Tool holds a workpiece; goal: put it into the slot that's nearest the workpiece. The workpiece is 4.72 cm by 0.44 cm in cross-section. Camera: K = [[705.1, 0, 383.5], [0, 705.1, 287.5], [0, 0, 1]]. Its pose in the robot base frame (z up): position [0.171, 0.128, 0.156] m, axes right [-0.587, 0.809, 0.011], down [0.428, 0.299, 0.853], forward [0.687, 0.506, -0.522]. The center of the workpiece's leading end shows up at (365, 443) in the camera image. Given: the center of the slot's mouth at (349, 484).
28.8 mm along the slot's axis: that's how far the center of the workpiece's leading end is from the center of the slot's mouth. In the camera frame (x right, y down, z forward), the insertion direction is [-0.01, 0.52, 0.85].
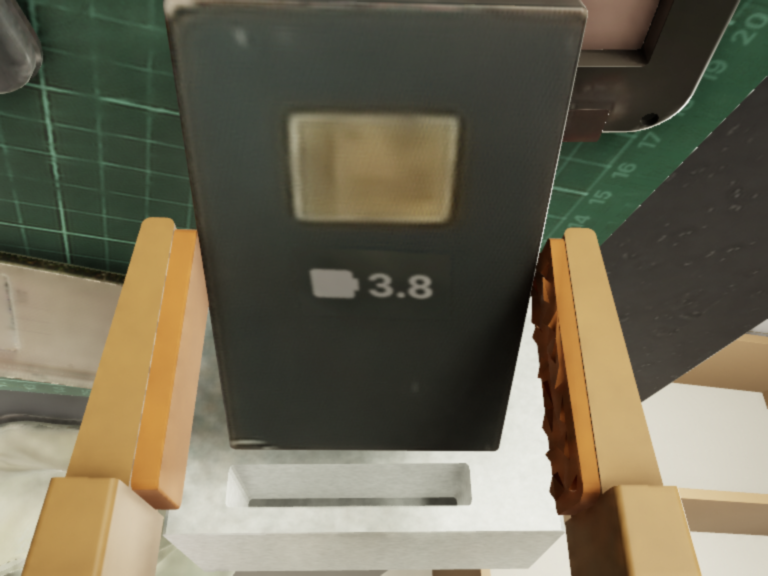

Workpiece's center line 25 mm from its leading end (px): (367, 339)
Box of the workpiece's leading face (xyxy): [229, 431, 498, 454]
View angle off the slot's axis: 16°
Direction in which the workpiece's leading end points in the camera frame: [-0.03, 0.78, 0.62]
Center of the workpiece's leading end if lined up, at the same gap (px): (343, 438)
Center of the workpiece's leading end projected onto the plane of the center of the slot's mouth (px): (366, 488)
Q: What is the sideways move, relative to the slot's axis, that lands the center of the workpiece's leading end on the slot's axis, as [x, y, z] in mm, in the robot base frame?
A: [2.2, -3.1, -0.8]
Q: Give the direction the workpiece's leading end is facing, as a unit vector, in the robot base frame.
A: [0.78, 0.52, 0.34]
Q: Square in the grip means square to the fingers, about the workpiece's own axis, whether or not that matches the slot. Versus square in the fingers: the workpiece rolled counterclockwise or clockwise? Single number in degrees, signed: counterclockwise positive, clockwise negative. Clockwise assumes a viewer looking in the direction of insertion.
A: 0
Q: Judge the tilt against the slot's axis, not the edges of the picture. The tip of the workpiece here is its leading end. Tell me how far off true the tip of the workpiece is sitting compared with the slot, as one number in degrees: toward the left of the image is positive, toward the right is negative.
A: 3°
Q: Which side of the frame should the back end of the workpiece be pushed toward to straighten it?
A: Left
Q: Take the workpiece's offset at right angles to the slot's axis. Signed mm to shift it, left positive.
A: 4 mm
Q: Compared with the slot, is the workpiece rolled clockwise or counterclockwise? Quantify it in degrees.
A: 0°
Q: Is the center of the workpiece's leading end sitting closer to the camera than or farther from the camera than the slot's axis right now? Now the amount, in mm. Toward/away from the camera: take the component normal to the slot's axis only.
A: 1 mm closer
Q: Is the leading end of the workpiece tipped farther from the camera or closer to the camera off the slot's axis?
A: Closer
